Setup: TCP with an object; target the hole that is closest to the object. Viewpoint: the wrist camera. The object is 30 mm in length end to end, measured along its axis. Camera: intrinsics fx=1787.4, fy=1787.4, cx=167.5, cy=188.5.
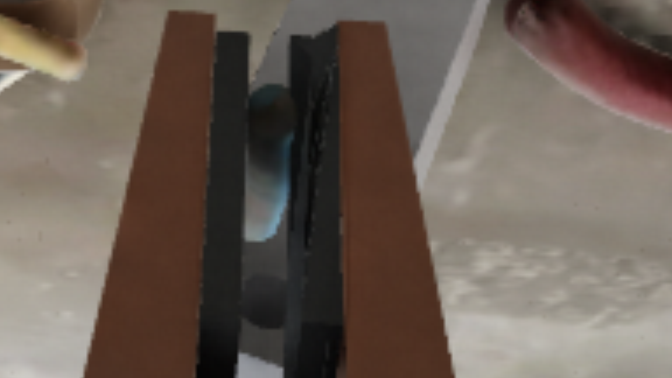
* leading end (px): (255, 224)
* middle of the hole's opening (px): (267, 301)
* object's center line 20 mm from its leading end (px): (266, 146)
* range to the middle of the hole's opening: 18.5 cm
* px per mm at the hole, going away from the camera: 8.4
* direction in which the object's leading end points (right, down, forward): [-0.01, 0.38, 0.93]
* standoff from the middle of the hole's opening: 5.8 mm
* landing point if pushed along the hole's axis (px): (251, 254)
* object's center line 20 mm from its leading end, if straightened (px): (270, 109)

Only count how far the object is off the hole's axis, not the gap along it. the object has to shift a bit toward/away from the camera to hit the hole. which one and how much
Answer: toward, 5.4 mm

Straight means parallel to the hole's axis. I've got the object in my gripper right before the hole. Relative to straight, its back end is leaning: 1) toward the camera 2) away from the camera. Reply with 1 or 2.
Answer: 1

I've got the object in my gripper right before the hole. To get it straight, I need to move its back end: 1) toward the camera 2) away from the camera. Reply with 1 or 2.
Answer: 2
